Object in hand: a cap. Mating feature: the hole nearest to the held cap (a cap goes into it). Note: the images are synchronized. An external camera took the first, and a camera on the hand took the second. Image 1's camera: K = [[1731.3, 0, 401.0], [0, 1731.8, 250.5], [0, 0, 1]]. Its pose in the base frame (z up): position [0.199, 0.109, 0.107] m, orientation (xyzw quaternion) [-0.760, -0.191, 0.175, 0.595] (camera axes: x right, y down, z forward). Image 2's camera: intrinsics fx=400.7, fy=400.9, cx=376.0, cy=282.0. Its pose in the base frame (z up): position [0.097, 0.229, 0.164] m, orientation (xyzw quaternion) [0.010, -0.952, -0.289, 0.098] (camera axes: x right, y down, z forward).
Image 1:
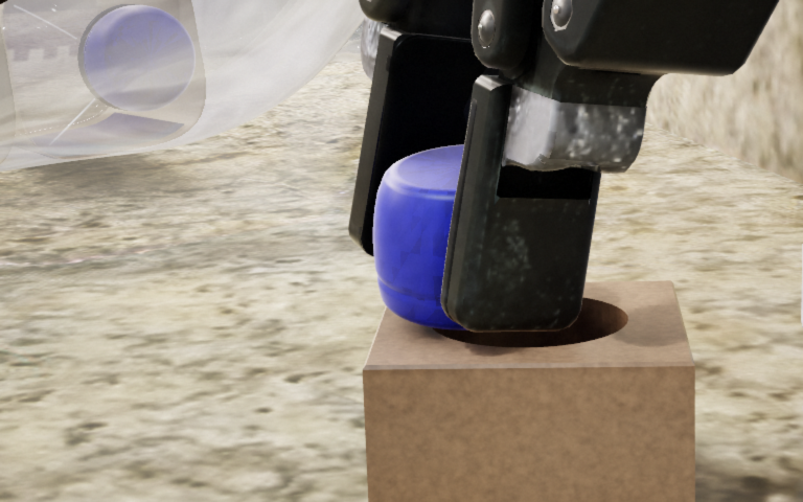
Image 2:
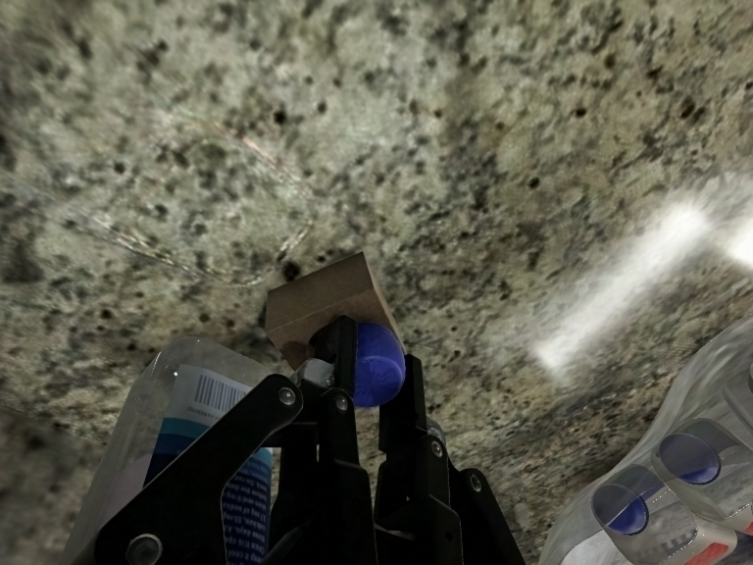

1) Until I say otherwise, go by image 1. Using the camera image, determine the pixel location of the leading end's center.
[473, 297]
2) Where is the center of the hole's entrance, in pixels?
[528, 319]
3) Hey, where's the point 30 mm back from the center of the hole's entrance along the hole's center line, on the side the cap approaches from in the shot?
[524, 137]
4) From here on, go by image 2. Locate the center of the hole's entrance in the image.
[342, 349]
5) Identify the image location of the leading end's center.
[364, 349]
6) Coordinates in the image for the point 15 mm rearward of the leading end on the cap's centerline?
[368, 370]
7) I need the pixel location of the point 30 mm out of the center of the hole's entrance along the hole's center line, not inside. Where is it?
[351, 402]
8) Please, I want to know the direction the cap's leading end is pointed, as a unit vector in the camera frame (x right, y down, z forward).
[-0.15, -0.42, 0.89]
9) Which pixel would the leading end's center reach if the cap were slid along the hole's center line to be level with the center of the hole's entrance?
[363, 344]
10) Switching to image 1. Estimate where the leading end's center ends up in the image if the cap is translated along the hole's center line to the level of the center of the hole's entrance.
[473, 316]
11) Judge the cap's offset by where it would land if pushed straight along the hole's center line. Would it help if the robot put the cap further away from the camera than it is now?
No
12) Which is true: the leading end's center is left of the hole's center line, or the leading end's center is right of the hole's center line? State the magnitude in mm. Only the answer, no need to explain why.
9.0 mm left
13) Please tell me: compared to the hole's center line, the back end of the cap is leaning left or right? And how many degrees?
2° left
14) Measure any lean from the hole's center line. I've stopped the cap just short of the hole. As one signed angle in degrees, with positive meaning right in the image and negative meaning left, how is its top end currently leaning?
-2°
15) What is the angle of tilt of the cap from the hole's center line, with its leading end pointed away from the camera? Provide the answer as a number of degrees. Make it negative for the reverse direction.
9
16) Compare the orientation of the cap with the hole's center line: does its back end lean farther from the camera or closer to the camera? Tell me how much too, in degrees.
9° closer
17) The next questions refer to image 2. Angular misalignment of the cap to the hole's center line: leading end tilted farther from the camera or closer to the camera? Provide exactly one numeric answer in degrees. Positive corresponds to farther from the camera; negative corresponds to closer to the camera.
9
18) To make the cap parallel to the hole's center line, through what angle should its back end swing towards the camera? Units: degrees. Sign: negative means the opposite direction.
-9
